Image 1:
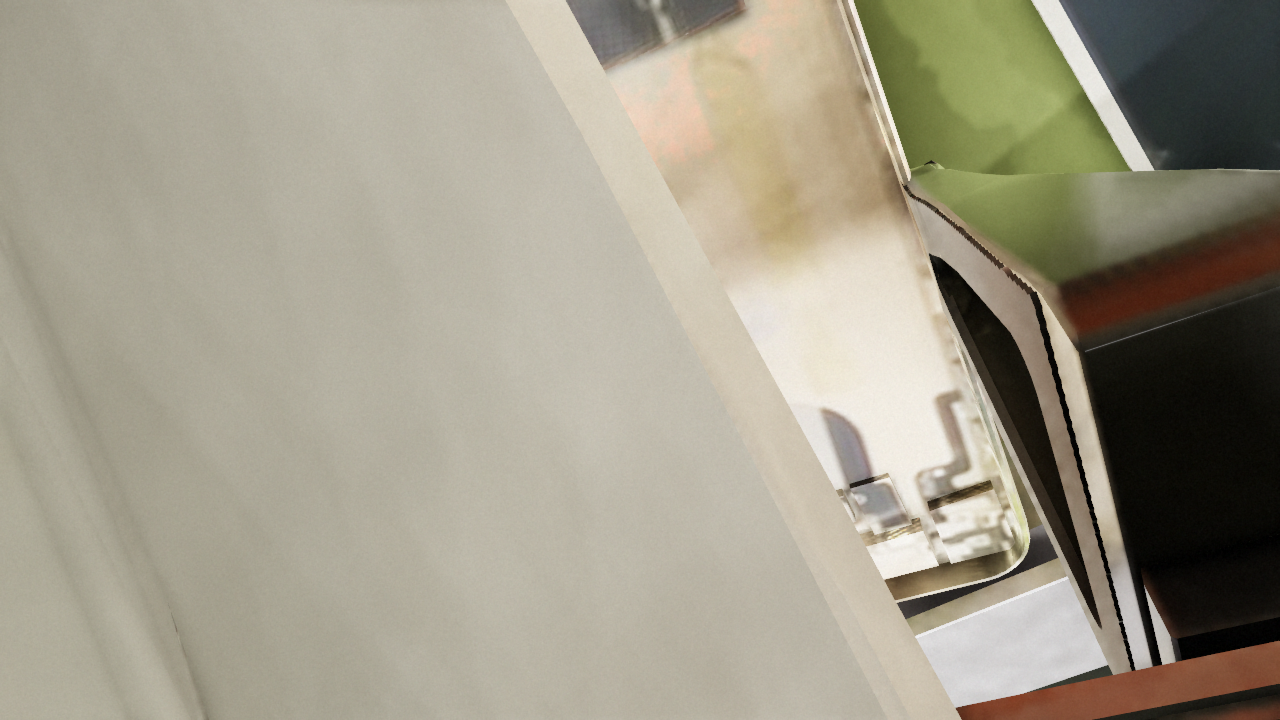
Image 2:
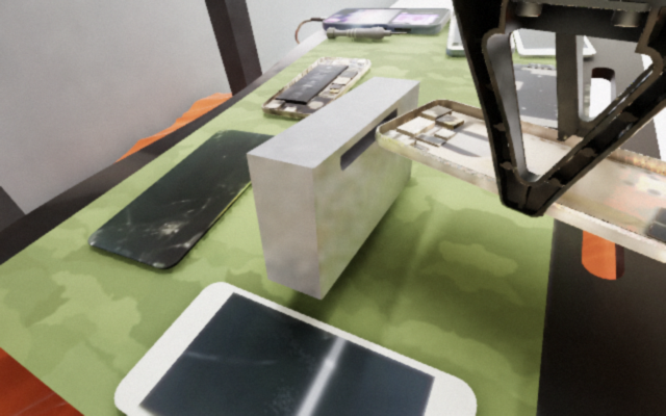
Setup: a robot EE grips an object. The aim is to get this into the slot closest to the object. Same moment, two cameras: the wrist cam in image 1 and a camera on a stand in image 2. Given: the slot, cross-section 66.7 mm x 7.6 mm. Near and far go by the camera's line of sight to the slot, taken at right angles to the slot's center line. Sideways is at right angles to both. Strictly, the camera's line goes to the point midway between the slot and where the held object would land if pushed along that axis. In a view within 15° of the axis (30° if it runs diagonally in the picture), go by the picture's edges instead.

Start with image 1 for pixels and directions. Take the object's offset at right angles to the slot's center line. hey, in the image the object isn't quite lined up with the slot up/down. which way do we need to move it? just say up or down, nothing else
up

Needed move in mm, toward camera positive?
11 mm

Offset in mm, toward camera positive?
-11 mm

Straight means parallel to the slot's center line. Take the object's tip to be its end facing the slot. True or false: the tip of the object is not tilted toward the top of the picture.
True

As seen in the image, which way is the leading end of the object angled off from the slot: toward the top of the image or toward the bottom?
bottom

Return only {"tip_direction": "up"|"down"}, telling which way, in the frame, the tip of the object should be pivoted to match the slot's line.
{"tip_direction": "up"}

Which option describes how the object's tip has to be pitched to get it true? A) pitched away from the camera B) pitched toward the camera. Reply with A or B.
B

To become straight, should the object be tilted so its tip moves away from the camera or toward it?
It should be tilted so its tip moves toward the camera.

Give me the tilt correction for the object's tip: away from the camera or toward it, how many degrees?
Toward the camera, 3°
